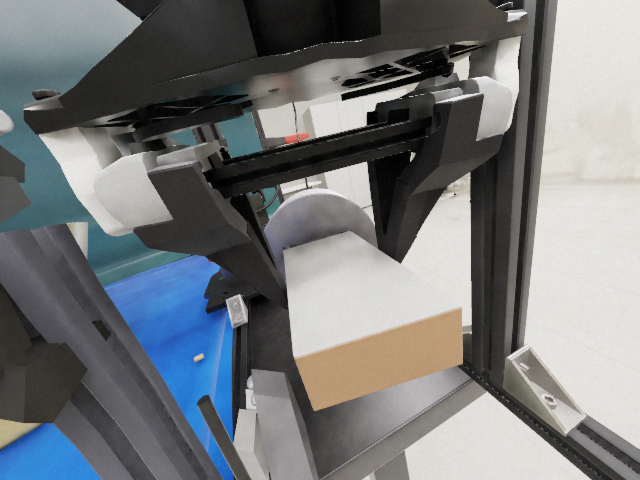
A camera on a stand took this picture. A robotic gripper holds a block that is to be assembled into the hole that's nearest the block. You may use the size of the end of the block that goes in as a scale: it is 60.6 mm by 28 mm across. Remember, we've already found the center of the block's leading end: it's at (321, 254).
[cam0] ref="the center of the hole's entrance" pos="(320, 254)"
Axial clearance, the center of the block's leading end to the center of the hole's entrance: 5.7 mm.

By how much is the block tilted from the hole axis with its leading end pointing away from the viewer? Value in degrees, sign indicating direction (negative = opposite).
1
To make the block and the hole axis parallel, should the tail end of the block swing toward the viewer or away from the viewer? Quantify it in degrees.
away, 1 degree
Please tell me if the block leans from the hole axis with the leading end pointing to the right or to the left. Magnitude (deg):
left, 7 degrees
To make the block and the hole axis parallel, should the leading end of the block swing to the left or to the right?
right
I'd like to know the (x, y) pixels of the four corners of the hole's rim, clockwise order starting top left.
(282, 247), (351, 229), (357, 260), (291, 277)
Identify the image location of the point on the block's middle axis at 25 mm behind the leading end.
(327, 266)
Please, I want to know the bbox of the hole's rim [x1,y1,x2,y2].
[282, 229, 357, 277]
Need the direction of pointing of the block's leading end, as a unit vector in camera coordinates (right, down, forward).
[-0.19, -0.28, 0.94]
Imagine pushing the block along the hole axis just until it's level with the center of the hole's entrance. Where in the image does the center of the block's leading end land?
(320, 252)
